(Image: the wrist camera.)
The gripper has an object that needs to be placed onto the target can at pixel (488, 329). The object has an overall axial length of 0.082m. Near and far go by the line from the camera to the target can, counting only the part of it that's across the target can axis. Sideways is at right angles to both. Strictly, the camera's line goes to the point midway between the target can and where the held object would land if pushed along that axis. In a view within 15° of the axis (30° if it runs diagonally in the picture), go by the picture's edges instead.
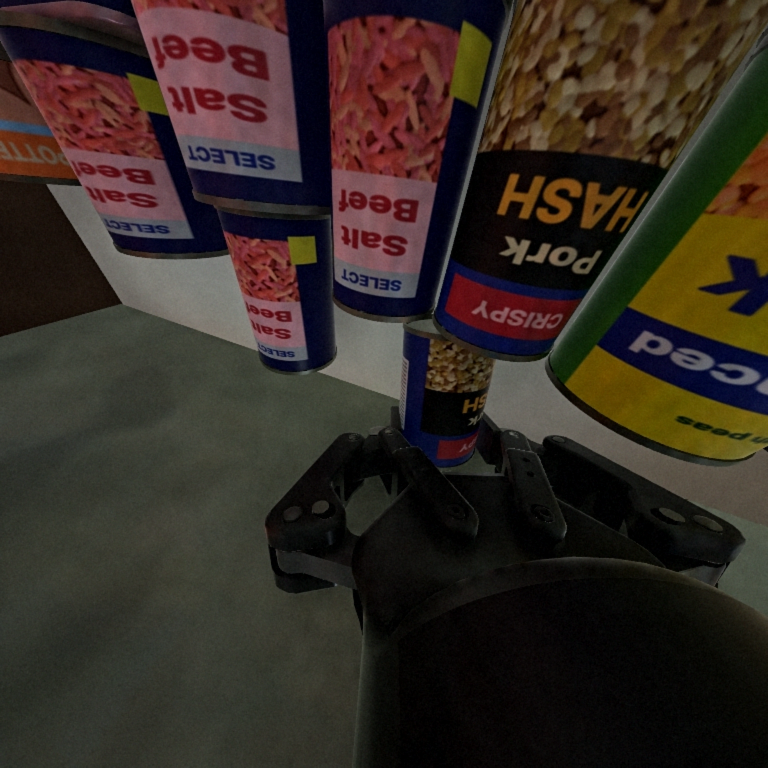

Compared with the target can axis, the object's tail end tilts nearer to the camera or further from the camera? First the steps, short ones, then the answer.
Leading end at (452, 322)
50 mm back along its center line: (440, 402)
If it were straight, that would be at (431, 391)
The difference has a component of 9.1 px nearer to the camera
At about 0.99 px/mm, that's 9.1 / 0.99 = 9.2 mm
Its tail end leans asin(9.2 / 50) = 11° that way, so its leading end points further from the camera
Final answer: Nearer
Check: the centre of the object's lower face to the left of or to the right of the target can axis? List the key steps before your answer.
Leading end at (452, 322), target can at (488, 329)
Gap along the axis ≈ 6.5 mm
Pushed straight on, it lands at (455, 311)
Its miss has a component of 37.1 px to the left
Scale that way ≈ 2.1 px/mm
Offset = 37.1 / 2.1 = 17.7 mm
Final answer: Left
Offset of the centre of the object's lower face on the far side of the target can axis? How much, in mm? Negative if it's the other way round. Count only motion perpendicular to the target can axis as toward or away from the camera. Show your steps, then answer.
Leading end at (452, 322), target can at (488, 329)
Gap along the axis ≈ 6.5 mm
Pushed straight on, it lands at (455, 311)
Its miss has a component of 9.4 px further from the camera
Scale that way ≈ 0.79 px/mm
Offset = 9.4 / 0.79 = 11.9 mm
Final answer: 11.9
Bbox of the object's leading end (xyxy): [403, 313, 505, 336]
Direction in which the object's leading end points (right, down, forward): [0.02, -0.89, -0.45]
